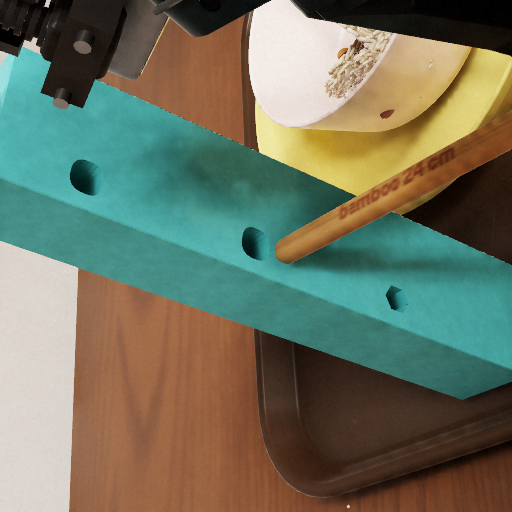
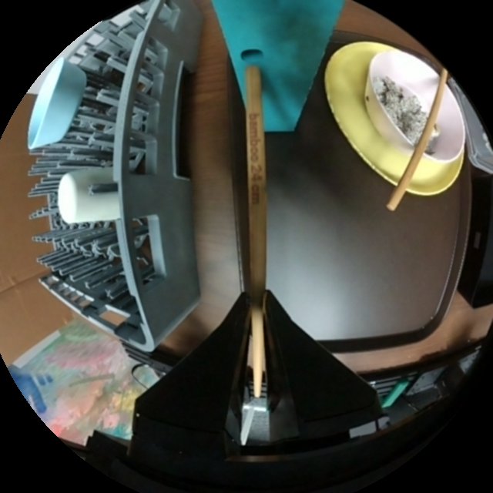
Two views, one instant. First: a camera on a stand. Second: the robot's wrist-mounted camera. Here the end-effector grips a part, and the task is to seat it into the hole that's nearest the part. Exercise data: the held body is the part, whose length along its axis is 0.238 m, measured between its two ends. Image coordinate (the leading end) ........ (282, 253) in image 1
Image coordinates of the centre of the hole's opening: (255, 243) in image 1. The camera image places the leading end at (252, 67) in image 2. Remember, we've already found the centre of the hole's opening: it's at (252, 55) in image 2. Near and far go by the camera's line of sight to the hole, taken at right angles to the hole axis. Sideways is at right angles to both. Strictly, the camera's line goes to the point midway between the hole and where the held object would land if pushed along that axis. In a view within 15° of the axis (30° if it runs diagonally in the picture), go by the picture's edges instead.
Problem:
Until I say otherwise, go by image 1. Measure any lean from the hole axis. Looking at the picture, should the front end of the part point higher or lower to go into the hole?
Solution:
lower

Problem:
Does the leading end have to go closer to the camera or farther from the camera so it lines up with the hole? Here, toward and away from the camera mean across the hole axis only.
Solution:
closer

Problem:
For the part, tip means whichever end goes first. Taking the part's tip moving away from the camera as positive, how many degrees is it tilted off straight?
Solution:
-2°

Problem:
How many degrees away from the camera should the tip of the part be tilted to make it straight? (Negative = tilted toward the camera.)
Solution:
2°

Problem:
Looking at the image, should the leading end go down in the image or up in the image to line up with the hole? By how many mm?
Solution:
up, 6.6 mm

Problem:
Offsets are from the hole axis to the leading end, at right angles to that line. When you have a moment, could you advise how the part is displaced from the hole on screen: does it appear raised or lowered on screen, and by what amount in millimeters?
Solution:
Lowered, 6.6 mm

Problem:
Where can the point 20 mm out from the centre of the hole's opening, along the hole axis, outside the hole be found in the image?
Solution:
(296, 216)

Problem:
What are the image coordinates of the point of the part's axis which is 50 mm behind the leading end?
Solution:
(403, 188)

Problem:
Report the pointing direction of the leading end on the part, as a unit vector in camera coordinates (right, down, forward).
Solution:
[-0.60, 0.33, 0.72]

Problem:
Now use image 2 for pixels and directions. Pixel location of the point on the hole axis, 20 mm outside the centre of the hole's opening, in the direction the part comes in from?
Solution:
(254, 86)

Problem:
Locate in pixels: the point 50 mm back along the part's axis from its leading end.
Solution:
(256, 158)

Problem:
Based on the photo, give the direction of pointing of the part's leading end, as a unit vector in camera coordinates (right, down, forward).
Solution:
[-0.03, -0.95, -0.31]

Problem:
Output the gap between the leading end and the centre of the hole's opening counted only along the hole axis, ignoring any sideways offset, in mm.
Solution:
1.4 mm

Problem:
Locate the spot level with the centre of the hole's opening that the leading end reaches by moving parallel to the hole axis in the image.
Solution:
(252, 66)

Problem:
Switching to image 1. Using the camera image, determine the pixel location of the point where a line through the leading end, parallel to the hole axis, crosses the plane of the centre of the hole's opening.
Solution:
(279, 255)

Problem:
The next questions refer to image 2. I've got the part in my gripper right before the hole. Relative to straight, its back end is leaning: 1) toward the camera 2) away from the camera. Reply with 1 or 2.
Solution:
2

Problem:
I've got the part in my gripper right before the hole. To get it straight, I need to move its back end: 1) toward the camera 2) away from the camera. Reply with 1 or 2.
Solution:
1
